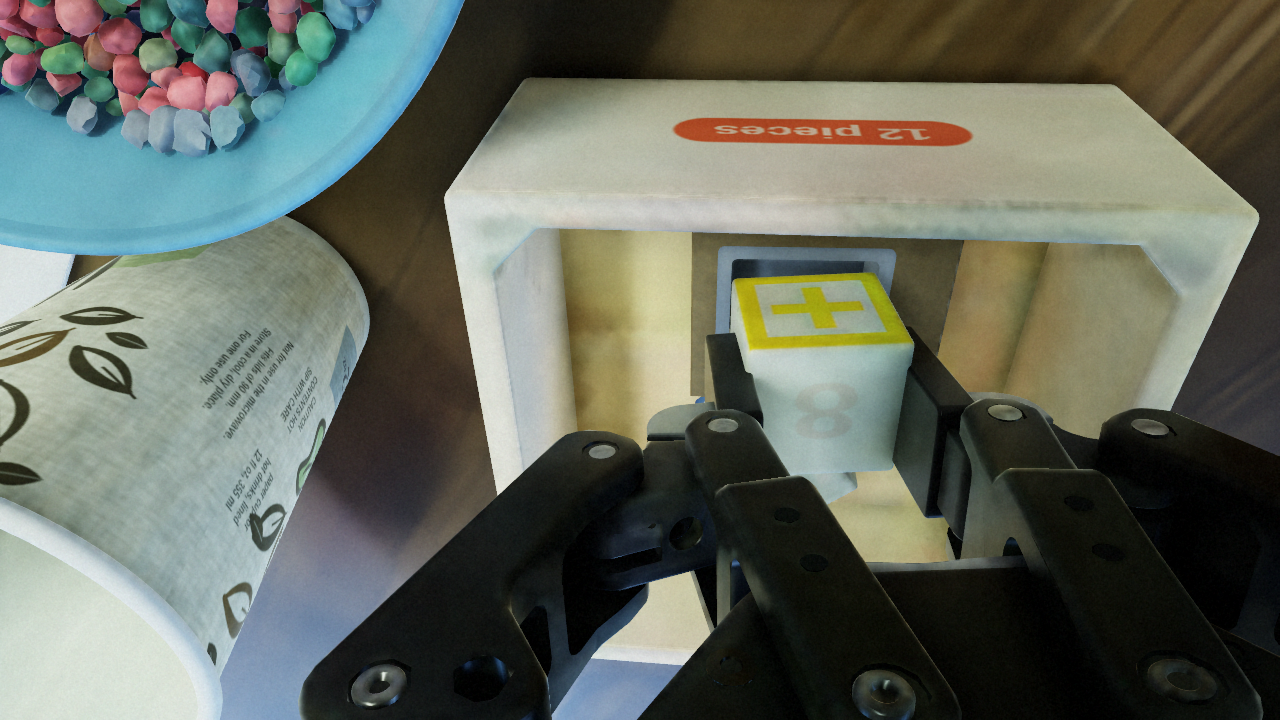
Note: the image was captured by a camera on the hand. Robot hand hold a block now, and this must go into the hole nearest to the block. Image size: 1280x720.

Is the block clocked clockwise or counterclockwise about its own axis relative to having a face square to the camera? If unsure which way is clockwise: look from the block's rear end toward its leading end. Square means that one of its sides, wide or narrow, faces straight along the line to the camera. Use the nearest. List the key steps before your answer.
Across its leading end, its midline runs from (729, 337) to (867, 332)
Square to the camera, that would run from (732, 356) to (866, 312)
So it's rolled about 19° clockwise
So: clockwise
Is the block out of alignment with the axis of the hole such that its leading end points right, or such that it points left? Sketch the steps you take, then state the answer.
Leading end at (798, 335)
20 mm back along its center line: (816, 388)
If it were straight, that would be at (803, 394)
The difference has a component of 13.3 px right
At about 5.28 px/mm, that's 13.3 / 5.28 = 2.5 mm
Its rear end leans asin(2.5 / 20) = 7° that way, so its leading end points left
So: left
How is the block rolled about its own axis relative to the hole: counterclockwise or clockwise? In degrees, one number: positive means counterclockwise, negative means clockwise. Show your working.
Across its leading end, its midline runs from (729, 337) to (867, 332)
Matched to the hole, that would run from (729, 337) to (867, 333)
So it's rolled about 1° counterclockwise
So: 1
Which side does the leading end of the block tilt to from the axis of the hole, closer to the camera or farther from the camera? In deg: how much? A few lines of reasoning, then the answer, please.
Leading end at (798, 335)
20 mm back along its center line: (816, 388)
If it were straight, that would be at (803, 394)
The difference has a component of 3.7 px closer to the camera
At about 4.03 px/mm, that's 3.7 / 4.03 = 0.9 mm
Its rear end leans asin(0.9 / 20) = 3° that way, so its leading end points farther from the camera
So: farther, 3 degrees
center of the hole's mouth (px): (799, 321)
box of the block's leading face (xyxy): [727, 270, 876, 394]
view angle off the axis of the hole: 34 degrees
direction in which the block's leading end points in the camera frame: [-0.01, -0.54, 0.84]
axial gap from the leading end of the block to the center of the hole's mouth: 5.3 mm
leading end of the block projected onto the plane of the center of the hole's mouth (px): (797, 321)
